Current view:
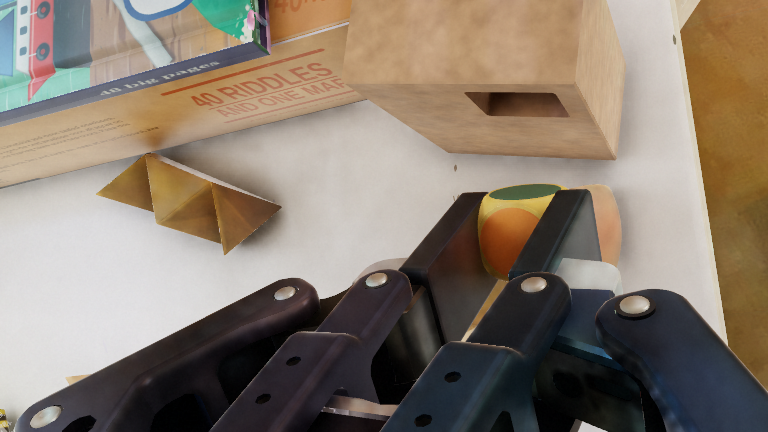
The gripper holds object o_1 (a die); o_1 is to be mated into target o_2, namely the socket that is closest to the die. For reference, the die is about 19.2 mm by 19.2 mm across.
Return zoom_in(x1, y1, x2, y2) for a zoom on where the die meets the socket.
zoom_in(410, 50, 630, 270)
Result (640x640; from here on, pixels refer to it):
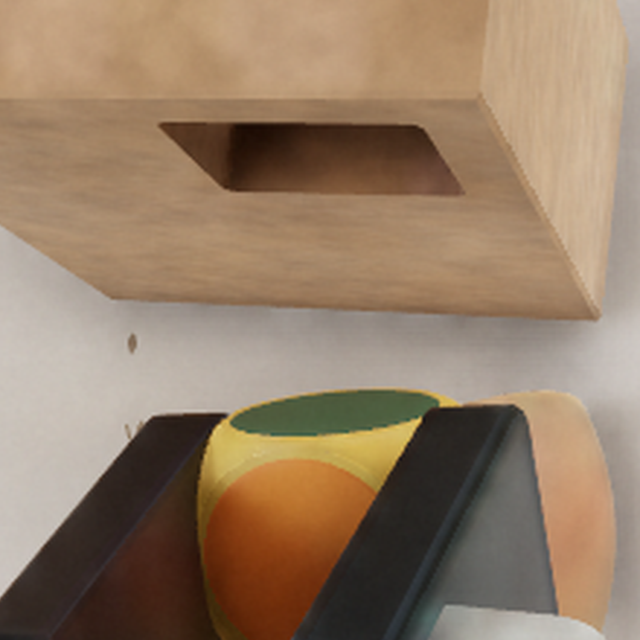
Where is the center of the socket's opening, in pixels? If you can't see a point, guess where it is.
(315, 160)
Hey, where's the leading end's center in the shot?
(334, 411)
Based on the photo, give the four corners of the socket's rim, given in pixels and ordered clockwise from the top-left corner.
(153, 122), (421, 124), (468, 197), (226, 191)
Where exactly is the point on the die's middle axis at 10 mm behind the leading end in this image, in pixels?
(345, 533)
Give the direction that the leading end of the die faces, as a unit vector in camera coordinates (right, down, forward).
[-0.13, -0.97, -0.22]
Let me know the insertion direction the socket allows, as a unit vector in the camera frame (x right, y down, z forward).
[0.13, -0.99, 0.09]
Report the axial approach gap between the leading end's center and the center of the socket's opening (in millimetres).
19.1 mm
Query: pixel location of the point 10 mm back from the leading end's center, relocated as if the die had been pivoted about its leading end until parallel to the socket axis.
(320, 536)
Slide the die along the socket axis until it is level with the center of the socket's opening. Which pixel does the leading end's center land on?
(360, 177)
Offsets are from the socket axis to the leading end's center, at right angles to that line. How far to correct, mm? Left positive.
3.6 mm
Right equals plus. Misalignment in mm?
3.6 mm
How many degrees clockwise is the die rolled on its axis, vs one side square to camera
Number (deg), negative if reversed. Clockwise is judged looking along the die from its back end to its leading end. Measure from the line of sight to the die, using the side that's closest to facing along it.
-19
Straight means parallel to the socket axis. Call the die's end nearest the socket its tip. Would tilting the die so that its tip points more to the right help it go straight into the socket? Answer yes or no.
yes
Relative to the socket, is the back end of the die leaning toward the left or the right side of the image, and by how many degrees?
Toward the right side, 11 degrees
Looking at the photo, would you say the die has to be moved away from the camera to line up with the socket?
No
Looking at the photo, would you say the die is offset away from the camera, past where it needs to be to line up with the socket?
Yes
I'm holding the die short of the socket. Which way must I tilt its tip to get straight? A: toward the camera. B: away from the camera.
B
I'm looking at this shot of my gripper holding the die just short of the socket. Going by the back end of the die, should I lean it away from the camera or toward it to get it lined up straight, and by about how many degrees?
Toward the camera, 20°
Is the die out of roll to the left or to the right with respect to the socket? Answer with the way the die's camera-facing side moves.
Left
